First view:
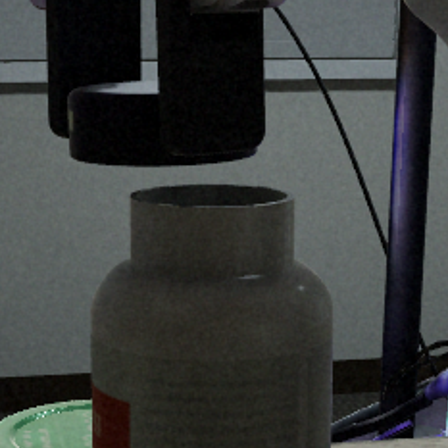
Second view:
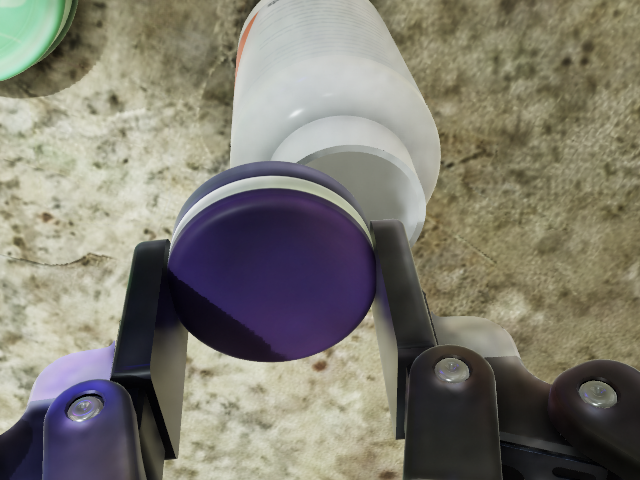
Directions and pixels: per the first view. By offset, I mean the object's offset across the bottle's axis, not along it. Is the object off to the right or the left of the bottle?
It's off to the left.

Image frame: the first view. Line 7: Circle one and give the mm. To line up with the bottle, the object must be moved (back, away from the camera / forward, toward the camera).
Forward, toward the camera, 12.4 mm

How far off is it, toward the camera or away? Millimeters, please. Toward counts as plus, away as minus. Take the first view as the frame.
-12.4 mm
